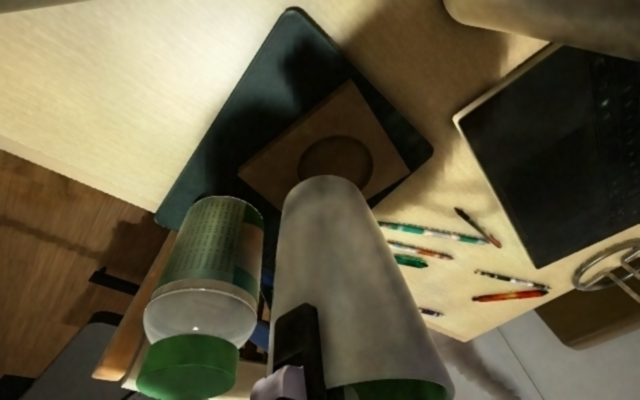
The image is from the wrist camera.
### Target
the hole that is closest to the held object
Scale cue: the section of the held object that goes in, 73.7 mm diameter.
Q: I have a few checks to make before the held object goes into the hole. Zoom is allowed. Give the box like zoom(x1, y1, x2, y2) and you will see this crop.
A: zoom(130, 20, 510, 400)
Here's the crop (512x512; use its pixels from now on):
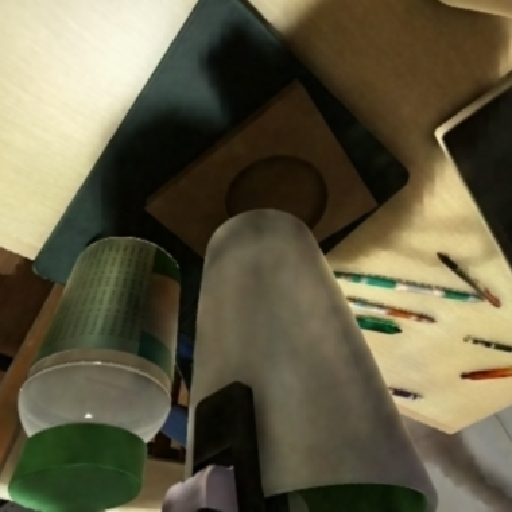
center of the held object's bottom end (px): (260, 252)
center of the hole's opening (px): (276, 204)
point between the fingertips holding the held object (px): (231, 402)
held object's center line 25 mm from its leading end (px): (265, 277)
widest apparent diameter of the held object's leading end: 104 px
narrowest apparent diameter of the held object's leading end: 81 px
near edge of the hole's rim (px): (266, 156)
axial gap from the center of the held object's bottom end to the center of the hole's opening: 34 mm
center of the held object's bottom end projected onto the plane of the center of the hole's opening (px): (255, 223)
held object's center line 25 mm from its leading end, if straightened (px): (265, 277)

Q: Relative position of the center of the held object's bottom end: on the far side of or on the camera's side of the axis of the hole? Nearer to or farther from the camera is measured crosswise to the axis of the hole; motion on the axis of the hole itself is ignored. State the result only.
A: far side

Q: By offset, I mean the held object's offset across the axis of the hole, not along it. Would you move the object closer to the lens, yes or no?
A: Yes

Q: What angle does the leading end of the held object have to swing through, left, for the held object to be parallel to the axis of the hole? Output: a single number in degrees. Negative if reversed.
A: 0.3

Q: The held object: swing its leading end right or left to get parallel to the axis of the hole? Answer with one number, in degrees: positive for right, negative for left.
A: -0.3

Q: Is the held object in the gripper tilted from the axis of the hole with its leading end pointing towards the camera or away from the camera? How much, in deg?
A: 1.0° away

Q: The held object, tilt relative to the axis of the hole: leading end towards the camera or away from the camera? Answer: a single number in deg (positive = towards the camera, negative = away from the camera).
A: -1.0
